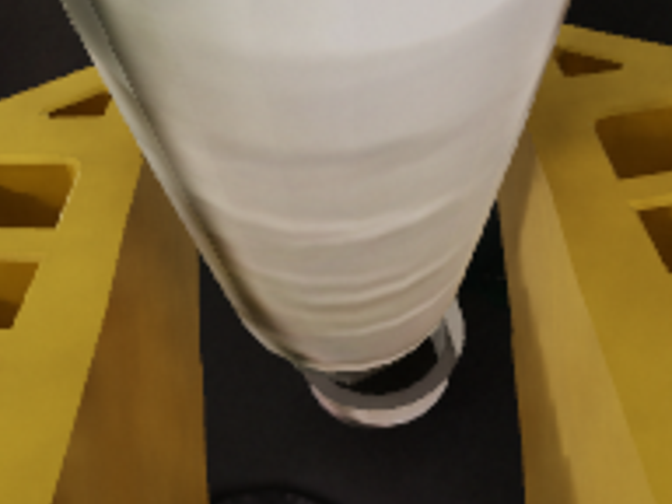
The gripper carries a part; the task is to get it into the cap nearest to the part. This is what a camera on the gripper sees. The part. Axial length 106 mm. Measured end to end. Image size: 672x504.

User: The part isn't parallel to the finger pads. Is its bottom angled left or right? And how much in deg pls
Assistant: 1° left
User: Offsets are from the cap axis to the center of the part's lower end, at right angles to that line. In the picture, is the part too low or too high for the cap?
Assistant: It's too low in the picture.
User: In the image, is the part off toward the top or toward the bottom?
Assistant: Bottom
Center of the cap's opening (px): [377, 332]
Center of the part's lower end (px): [344, 319]
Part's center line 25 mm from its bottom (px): [341, 261]
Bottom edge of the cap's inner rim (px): [379, 395]
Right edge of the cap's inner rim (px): [446, 327]
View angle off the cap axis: 14°
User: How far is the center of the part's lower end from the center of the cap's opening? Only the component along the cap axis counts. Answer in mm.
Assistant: Hard to tell from nearly end-on: about 5 to 22 mm. A look from the side would settle it.
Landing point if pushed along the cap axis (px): [347, 351]
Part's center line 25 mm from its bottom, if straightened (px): [337, 261]
